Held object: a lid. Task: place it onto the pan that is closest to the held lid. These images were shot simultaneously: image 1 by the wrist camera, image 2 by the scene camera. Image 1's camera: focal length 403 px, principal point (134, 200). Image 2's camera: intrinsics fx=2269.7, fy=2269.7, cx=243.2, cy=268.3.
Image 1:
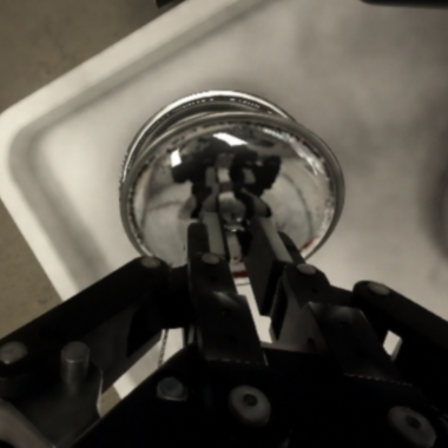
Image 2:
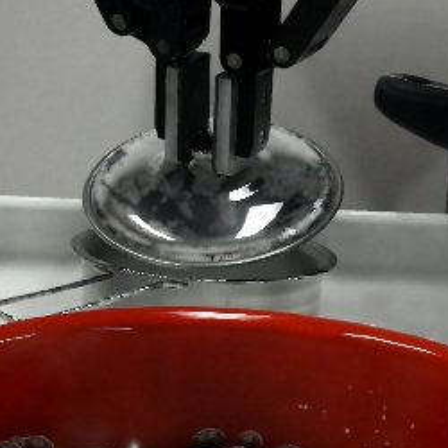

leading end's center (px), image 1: (227, 210)
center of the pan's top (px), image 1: (216, 193)
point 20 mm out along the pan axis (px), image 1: (219, 201)
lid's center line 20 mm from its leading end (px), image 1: (232, 240)
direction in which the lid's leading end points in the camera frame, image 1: [0.08, -0.59, 0.80]
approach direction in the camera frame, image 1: [0.14, -0.20, 0.97]
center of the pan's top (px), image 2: (203, 249)
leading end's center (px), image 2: (212, 193)
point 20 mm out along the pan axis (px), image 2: (207, 195)
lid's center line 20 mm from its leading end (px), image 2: (209, 147)
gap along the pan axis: 22 mm
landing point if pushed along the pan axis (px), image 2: (209, 251)
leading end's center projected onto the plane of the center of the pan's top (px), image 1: (223, 200)
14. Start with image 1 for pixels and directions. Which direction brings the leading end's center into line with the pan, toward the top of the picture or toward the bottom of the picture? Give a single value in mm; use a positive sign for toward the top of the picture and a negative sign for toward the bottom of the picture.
+3
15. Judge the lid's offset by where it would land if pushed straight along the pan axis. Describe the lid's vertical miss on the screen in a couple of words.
Too far down
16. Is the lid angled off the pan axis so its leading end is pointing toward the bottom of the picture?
no
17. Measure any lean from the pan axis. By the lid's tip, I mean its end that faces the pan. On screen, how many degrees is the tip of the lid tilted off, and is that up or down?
24°, up
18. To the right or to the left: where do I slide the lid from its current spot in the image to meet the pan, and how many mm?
To the left, 3 mm
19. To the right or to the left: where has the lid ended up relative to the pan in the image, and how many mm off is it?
To the right, 3 mm
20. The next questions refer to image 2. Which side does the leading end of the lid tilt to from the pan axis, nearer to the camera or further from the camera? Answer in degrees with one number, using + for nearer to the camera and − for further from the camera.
-24
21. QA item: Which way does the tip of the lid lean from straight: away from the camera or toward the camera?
The tip leans 24° away from the camera.
